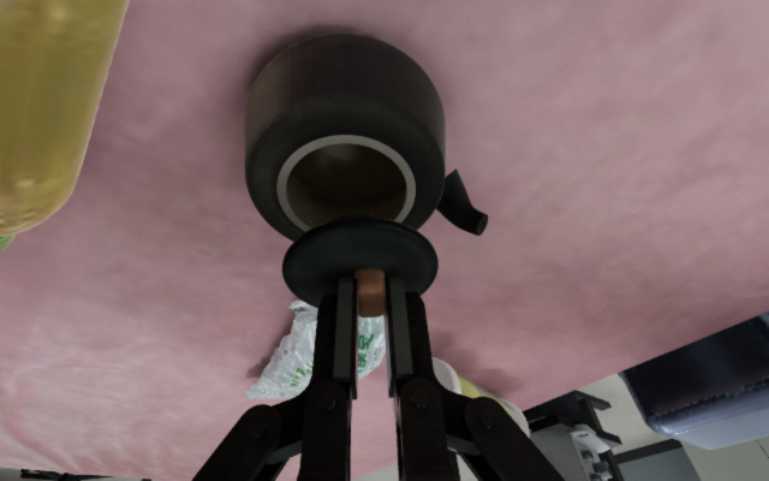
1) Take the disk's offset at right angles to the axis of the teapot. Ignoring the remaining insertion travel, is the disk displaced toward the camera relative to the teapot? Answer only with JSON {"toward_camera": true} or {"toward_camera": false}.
{"toward_camera": false}

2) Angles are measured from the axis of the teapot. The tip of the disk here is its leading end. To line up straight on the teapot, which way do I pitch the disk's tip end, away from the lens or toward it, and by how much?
Away from the lens, 3°

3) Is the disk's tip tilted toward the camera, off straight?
Yes.

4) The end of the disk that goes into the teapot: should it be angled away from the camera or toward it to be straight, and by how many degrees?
Away from the camera, 3°

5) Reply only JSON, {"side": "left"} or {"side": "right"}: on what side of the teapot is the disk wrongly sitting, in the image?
{"side": "right"}

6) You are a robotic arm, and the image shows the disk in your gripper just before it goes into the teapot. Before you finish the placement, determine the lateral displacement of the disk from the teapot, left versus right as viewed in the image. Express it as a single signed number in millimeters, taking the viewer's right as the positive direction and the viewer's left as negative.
+5.2 mm
